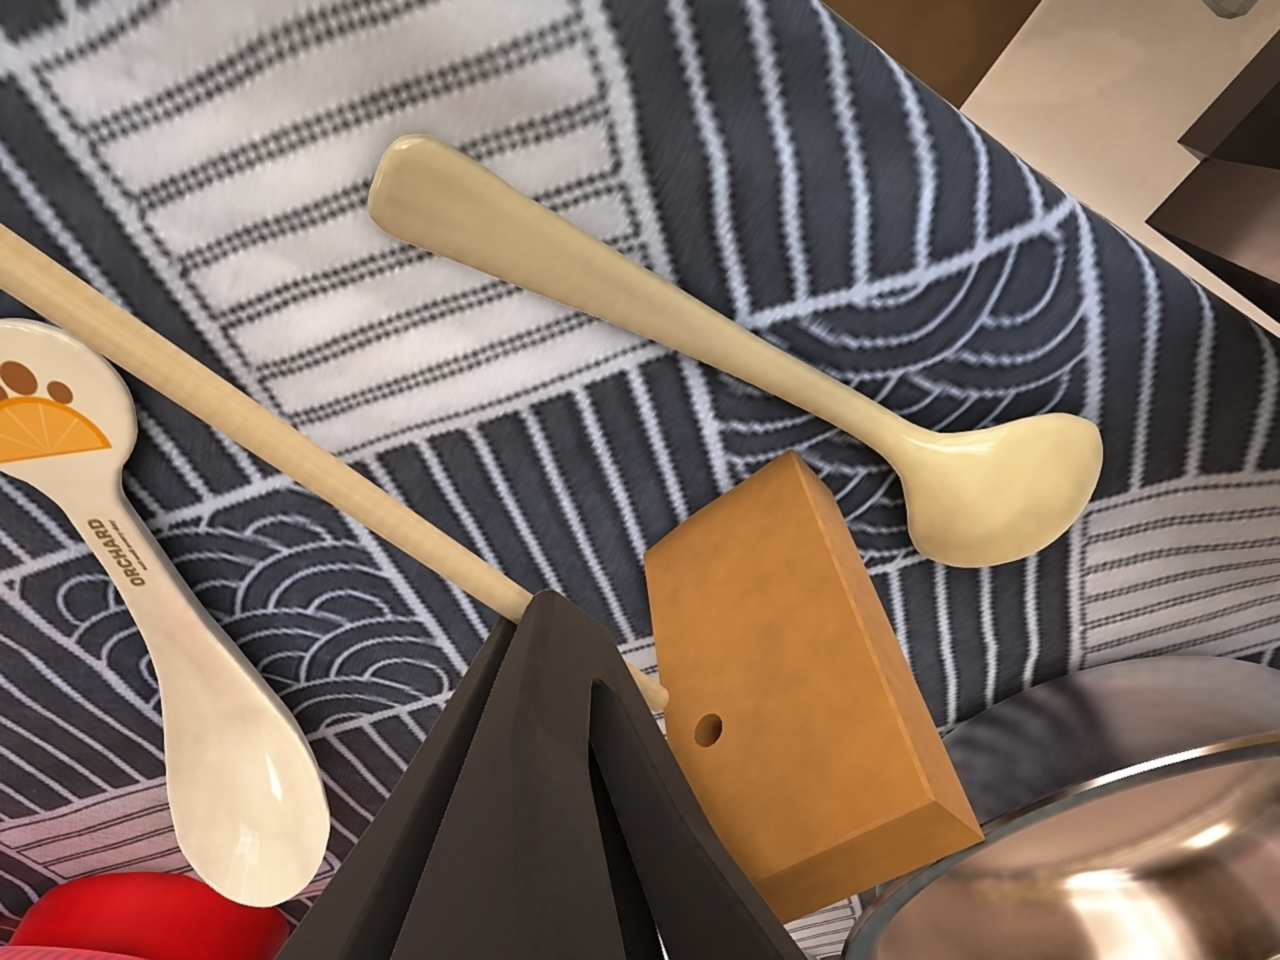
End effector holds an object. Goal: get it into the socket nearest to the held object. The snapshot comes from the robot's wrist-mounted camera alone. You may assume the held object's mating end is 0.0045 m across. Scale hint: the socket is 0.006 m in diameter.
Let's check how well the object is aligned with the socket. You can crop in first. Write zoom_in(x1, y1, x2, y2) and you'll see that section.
zoom_in(620, 640, 740, 760)
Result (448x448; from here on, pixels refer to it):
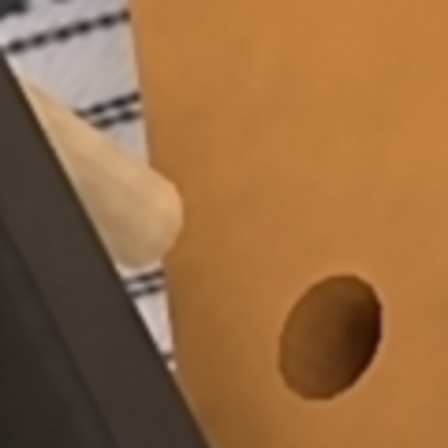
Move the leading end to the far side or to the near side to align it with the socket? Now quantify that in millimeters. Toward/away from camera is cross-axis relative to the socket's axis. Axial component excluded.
1.9 mm to the near side
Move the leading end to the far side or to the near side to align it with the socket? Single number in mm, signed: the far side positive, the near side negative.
-1.9
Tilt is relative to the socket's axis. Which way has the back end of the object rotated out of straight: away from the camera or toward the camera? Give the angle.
Toward the camera, 4.6°
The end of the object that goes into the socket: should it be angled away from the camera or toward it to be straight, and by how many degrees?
Toward the camera, 4.6°
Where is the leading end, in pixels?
(149,228)
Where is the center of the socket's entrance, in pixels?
(329,336)
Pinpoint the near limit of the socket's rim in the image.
(371,363)
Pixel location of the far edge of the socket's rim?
(290,310)
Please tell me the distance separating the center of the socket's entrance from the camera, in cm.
14.0 cm
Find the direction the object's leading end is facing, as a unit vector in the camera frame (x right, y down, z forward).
[0.59, 0.56, 0.58]
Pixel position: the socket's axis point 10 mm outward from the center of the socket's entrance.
(192,245)
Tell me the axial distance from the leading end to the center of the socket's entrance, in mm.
11.0
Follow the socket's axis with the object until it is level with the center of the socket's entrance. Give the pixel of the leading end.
(300,327)
